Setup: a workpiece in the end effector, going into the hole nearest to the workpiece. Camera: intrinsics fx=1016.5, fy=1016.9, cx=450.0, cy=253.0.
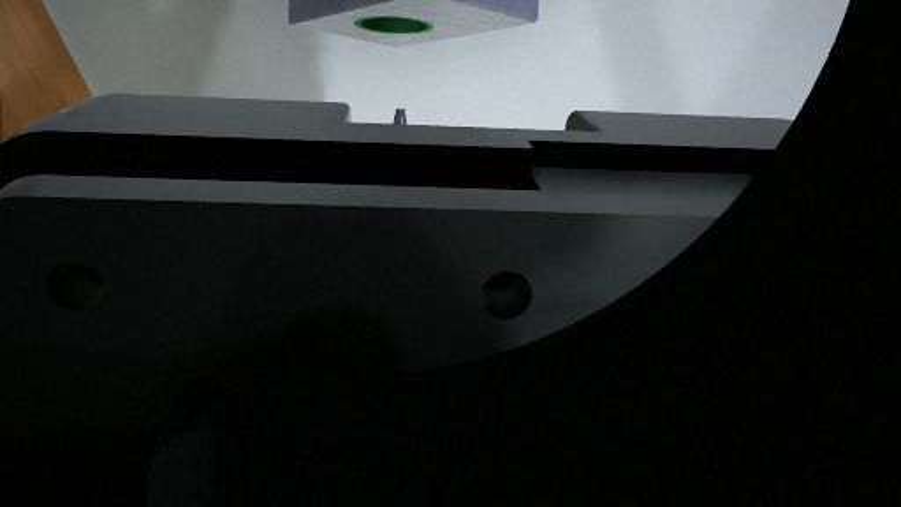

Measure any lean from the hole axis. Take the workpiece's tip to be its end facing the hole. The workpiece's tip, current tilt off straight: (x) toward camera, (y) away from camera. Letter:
x
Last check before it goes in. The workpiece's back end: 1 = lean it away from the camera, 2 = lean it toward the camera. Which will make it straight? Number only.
2
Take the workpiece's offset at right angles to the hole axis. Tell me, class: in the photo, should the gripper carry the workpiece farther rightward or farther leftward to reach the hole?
It should carry it farther leftward.
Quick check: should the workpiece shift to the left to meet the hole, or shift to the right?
It should shift to the left.
